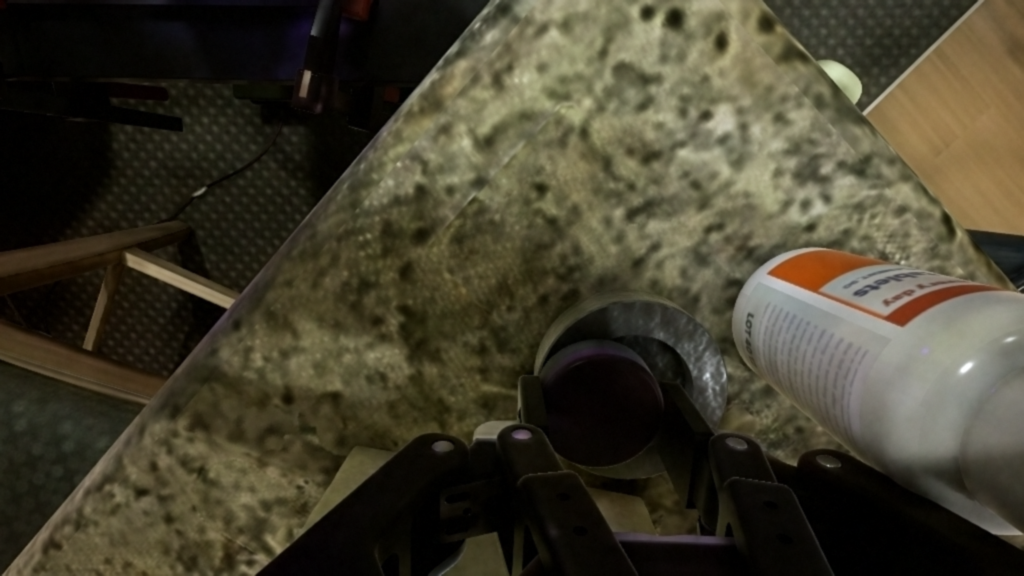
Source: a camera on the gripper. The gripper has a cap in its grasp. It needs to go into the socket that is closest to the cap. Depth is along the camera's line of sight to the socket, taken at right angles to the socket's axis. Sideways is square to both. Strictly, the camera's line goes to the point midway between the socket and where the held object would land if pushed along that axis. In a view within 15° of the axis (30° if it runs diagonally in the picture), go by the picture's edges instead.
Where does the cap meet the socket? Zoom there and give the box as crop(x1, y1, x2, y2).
crop(400, 190, 750, 540)
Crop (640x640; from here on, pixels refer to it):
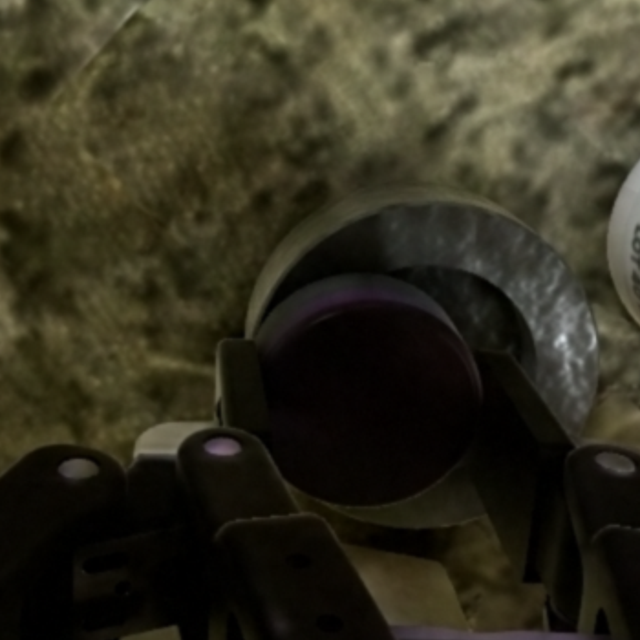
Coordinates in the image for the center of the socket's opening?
(423, 372)
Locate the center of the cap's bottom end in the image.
(354, 373)
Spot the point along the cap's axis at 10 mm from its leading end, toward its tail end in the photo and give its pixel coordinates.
(364, 400)
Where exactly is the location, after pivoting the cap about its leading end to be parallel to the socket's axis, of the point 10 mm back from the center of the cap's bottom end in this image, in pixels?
(362, 397)
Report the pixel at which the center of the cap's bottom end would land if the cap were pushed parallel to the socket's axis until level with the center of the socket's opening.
(353, 369)
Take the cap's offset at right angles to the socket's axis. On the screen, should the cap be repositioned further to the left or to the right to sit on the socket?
It should be repositioned further to the right.
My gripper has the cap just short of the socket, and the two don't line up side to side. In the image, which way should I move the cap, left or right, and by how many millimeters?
Right, 11.6 mm
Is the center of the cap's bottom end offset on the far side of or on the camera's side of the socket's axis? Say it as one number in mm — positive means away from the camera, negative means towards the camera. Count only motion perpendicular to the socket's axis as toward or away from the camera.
-5.8
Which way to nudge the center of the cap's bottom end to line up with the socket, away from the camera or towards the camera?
away
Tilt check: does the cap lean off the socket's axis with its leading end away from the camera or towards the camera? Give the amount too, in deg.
towards, 4°
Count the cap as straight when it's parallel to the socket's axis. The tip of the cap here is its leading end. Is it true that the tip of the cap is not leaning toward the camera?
No
